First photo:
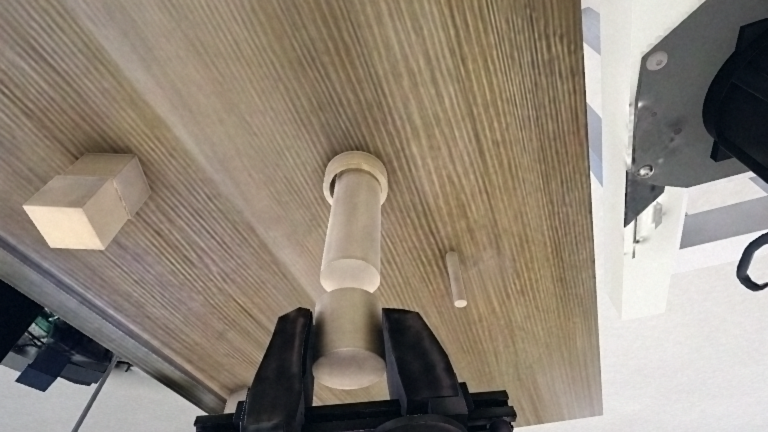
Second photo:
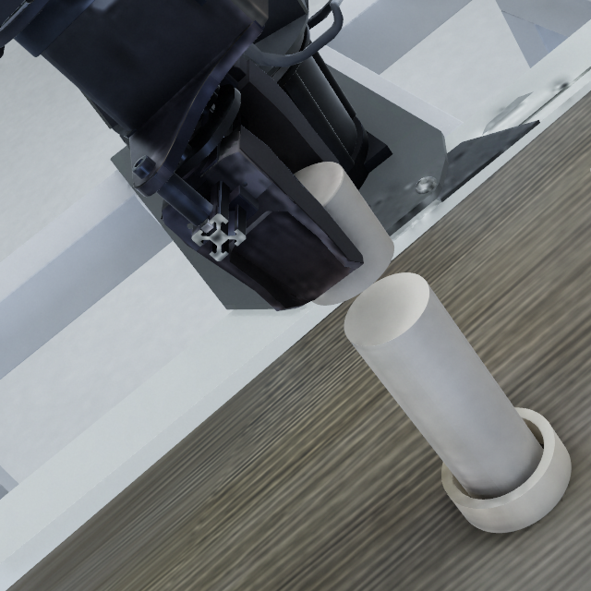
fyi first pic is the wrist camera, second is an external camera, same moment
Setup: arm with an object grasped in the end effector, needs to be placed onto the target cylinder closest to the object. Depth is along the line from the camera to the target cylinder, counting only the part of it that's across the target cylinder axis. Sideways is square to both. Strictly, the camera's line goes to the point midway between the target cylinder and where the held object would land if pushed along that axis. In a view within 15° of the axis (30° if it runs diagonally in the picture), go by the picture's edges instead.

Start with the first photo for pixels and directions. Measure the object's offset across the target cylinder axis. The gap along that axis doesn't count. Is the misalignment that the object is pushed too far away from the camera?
No
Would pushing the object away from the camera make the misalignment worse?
No
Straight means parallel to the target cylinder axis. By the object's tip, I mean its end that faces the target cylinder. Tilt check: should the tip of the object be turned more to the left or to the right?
right
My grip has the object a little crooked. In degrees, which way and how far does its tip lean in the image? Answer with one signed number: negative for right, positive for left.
4.4°
